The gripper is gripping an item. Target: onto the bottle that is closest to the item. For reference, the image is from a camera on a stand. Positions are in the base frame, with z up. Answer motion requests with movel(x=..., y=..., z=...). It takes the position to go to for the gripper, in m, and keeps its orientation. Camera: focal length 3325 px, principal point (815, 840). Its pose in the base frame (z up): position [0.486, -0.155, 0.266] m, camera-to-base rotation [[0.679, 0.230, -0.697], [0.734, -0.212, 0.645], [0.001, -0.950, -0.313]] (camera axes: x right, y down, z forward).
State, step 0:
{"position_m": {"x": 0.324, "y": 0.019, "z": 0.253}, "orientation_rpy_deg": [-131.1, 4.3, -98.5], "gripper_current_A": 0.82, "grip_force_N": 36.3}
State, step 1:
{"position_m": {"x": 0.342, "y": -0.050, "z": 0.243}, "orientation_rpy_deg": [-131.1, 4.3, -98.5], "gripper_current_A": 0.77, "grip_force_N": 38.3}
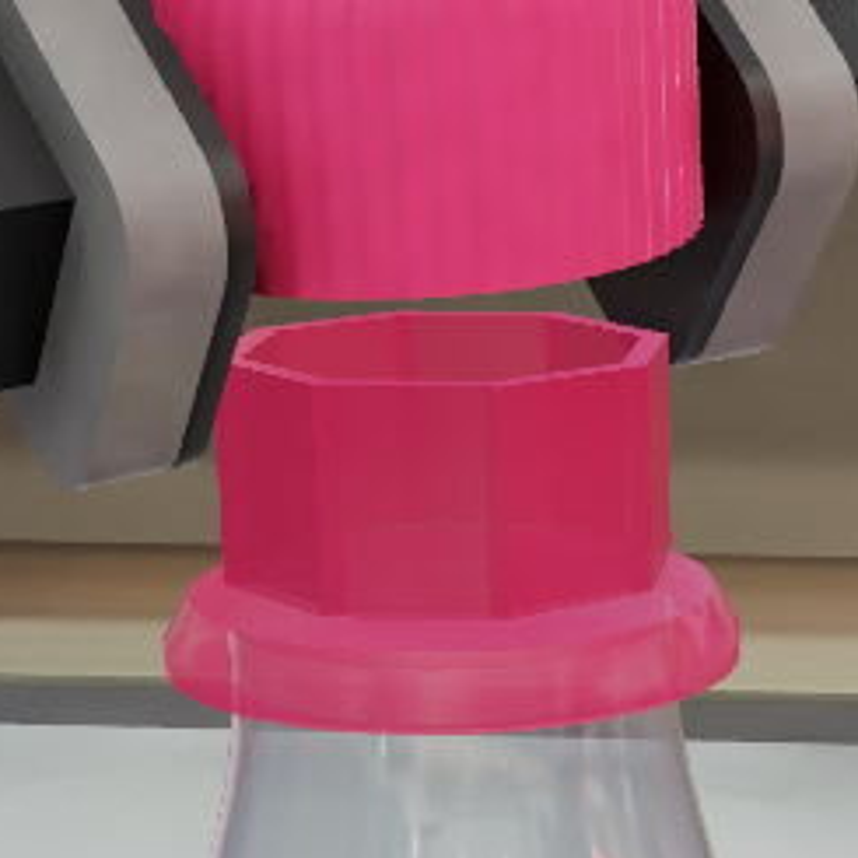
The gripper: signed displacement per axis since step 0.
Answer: {"x": 0.018, "y": -0.069, "z": -0.010}

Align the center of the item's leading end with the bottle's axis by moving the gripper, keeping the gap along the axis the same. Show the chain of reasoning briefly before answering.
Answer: Now at {"x": 0.342, "y": -0.050, "z": 0.243}
Move by {"x": -0.001, "y": 0.002, "z": 0.000}
x: 0.342 - 0.001 = 0.341
y: -0.050 + 0.002 = -0.048
z: 0.243 + 0.000 = 0.243
=> movel(x=0.341, y=-0.048, z=0.243)
